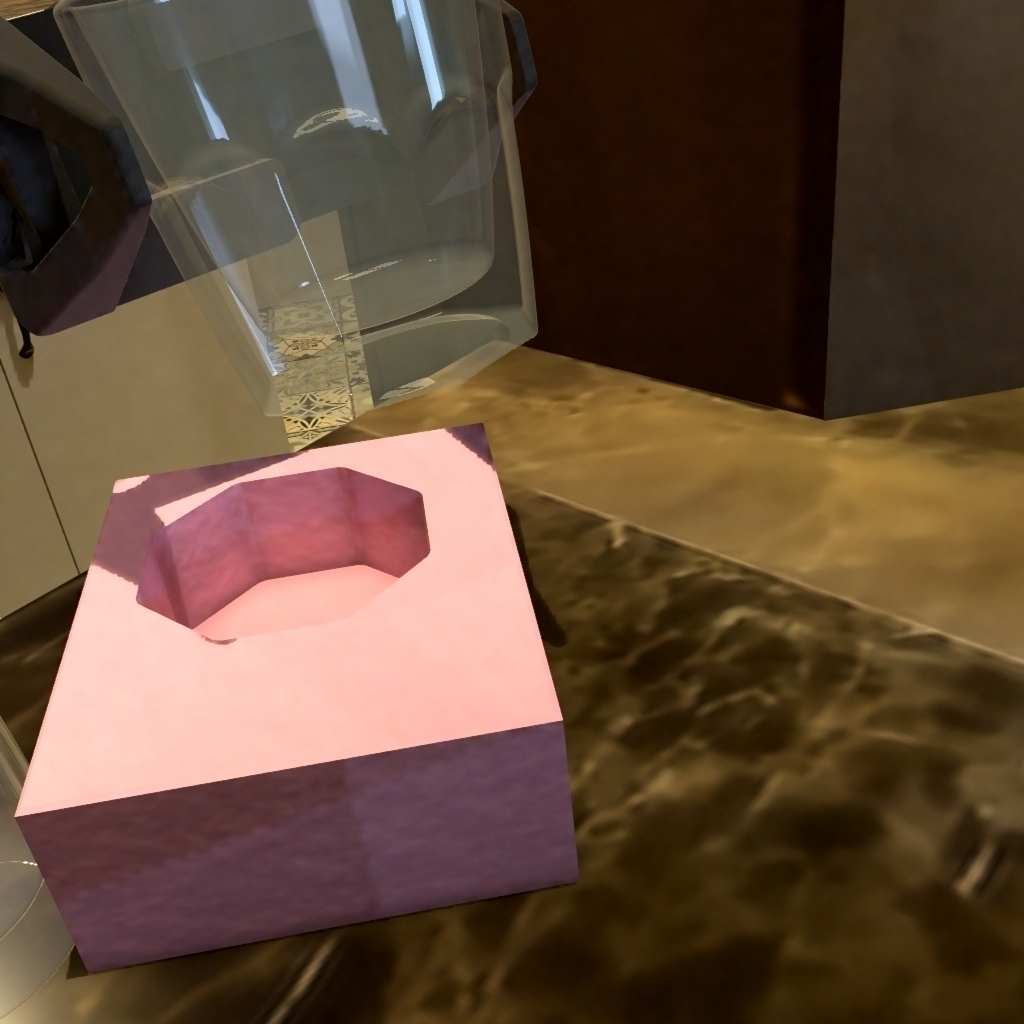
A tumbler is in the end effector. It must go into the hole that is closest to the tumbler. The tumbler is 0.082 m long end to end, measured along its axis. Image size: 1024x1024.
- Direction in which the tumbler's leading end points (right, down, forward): [0.26, 0.87, 0.41]
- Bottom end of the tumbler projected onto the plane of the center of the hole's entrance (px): (432, 558)
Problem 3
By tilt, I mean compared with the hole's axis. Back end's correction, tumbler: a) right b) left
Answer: a
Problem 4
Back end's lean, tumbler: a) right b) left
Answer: b
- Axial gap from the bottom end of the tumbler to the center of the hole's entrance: 51 mm
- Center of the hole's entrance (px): (285, 544)
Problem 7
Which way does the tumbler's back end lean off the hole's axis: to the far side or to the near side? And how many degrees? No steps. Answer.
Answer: Far side, 9 degrees
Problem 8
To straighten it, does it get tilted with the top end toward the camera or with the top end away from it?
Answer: Top toward
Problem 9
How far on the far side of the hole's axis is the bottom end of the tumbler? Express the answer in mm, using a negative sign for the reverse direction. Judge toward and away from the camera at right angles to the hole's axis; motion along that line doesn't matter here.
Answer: -20
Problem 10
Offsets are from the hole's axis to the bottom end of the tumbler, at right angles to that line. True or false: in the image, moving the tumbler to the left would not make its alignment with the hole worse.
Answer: True
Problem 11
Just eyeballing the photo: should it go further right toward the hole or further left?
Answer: It should go further left.
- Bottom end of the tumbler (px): (400, 362)
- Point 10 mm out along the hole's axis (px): (277, 510)
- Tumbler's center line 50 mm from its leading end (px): (322, 123)
